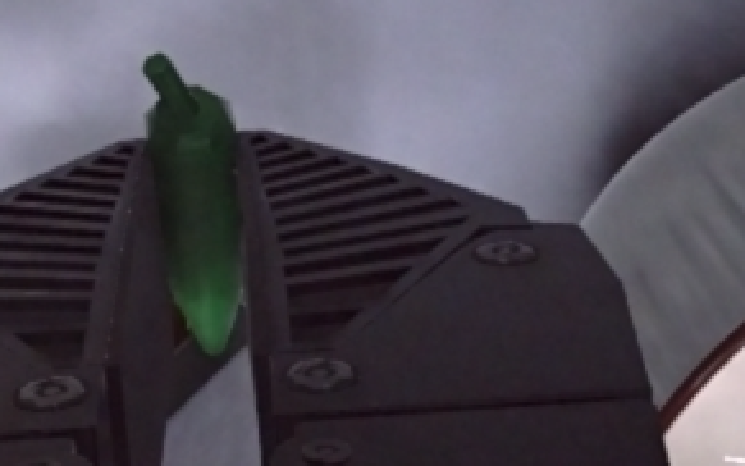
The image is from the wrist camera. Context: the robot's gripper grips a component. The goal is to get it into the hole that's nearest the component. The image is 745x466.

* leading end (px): [214, 346]
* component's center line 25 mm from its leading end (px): [201, 235]
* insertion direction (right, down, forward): [0.08, 0.86, 0.50]

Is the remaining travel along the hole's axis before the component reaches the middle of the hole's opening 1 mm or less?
yes
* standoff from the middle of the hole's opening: 0.0008 m

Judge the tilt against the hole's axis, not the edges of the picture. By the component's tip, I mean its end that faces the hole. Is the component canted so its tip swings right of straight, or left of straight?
Right

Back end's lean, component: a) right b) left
b

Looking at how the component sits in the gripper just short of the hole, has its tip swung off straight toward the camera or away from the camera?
Its tip has swung 14° away from the camera.

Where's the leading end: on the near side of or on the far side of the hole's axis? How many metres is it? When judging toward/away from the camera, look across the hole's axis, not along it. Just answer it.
0.0059 m to the near side

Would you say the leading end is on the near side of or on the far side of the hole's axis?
near side
